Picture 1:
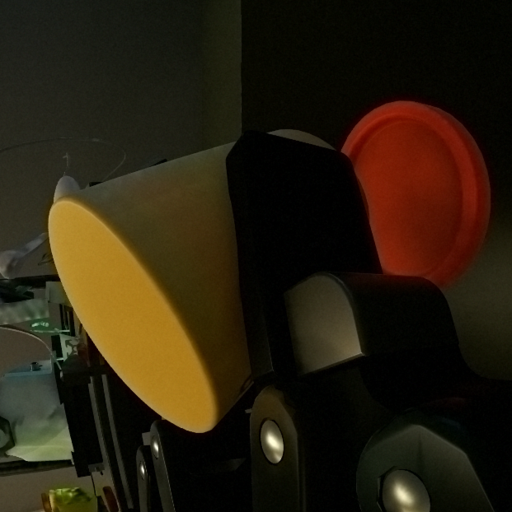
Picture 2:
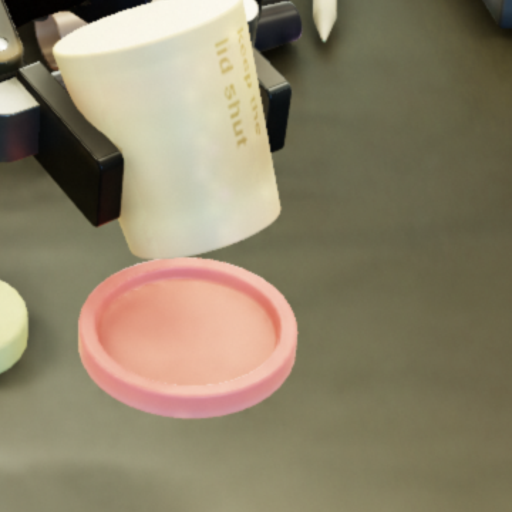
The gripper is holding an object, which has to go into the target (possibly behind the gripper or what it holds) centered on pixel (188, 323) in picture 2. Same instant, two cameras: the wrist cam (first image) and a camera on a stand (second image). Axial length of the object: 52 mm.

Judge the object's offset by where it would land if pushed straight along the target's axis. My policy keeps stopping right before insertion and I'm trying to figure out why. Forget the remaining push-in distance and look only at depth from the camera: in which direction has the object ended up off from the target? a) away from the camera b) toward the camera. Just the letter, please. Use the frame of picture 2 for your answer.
a
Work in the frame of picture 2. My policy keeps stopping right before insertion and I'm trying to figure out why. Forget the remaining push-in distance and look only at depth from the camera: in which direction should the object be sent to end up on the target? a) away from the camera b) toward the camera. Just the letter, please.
b
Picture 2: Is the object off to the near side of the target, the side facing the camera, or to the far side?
far
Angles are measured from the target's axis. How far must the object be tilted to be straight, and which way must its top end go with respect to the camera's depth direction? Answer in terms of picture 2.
20 degrees, top end toward the camera
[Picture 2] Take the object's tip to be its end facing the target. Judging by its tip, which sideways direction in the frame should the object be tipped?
Left
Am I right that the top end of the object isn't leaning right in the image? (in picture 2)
Yes
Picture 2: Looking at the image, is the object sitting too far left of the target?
No
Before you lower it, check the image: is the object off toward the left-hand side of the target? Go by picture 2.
No
